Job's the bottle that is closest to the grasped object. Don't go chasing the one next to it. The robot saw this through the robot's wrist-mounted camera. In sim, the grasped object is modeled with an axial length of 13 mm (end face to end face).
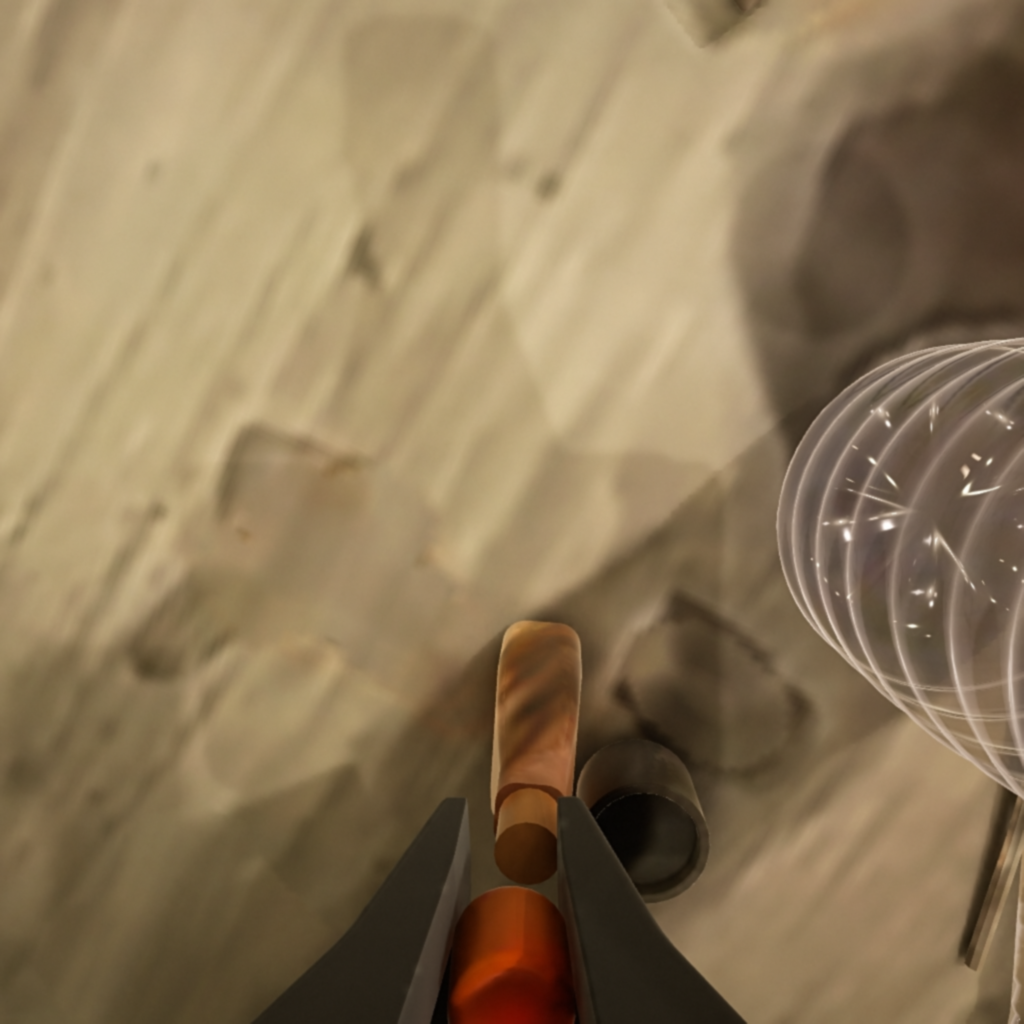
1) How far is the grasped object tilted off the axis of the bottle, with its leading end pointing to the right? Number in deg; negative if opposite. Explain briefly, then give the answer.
Leading end at [511, 937]
10 mm back along its center line: [511, 997]
If it were straight, that would be at [505, 1009]
The difference has a component of 5.1 px to the right
At about 10.42 px/mm, that's 5.1 / 10.42 = 0.5 mm
Its back end leans asin(0.5 / 10) = 3° that way, so its leading end points to the left
Answer: -3
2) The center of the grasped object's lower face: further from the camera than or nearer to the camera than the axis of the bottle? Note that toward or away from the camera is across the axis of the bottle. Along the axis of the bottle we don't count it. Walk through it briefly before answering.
Leading end at [511, 937], bottle at [527, 853]
Gap along the axis ≈ 22.3 mm
Pushed straight on, it lands at [520, 825]
Its miss has a component of 27.4 px nearer to the camera
Scale that way ≈ 6.74 px/mm
Offset = 27.4 / 6.74 = 4.1 mm
Answer: Nearer
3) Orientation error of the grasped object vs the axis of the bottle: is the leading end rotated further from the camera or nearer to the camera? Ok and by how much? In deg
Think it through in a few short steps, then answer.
Leading end at [511, 937]
10 mm back along its center line: [511, 997]
If it were straight, that would be at [505, 1009]
The difference has a component of 11.4 px nearer to the camera
At about 9.26 px/mm, that's 11.4 / 9.26 = 1.2 mm
Its back end leans asin(1.2 / 10) = 7° that way, so its leading end points further from the camera
Answer: Further, 7 degrees
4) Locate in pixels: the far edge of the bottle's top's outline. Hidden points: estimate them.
[525, 885]
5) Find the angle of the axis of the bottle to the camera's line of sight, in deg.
32 degrees
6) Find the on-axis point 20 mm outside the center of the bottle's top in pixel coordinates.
[520, 957]
